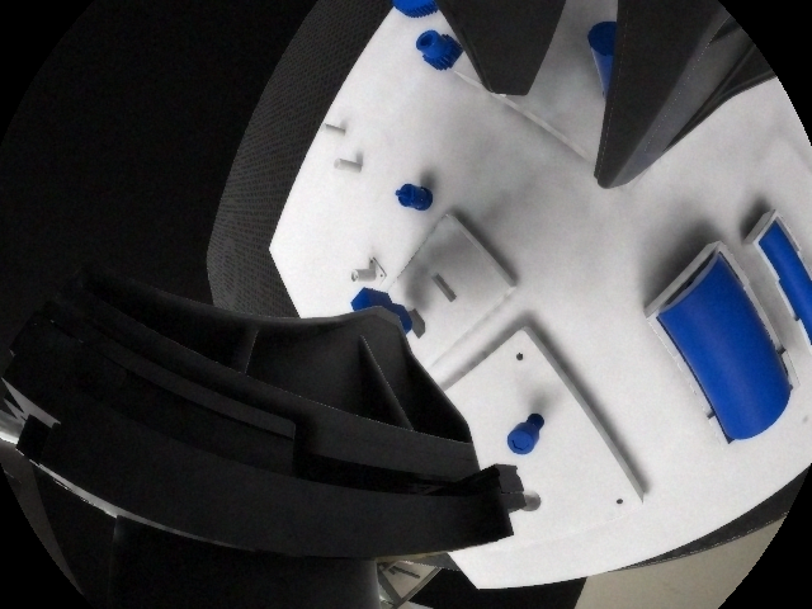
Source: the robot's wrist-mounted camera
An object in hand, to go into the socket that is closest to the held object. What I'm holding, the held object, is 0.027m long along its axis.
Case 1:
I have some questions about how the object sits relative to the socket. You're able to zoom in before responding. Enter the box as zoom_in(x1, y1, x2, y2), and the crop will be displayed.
zoom_in(360, 240, 490, 370)
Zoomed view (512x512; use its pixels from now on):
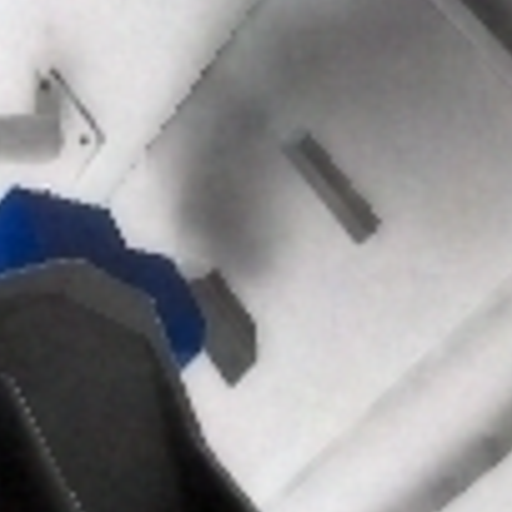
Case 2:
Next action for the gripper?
Tilt the object's rear end 15° down in the image, pivoting on its leading end. Move the object 2 mm down in the image and 1 mm away from the camera. Then push it straight in.
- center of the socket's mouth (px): (212, 314)
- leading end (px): (169, 308)
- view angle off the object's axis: 44°
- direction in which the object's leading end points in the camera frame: [0.67, 0.15, 0.73]
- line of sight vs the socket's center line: 41°
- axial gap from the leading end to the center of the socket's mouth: 9 mm
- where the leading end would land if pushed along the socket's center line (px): (213, 299)
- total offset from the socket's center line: 2 mm
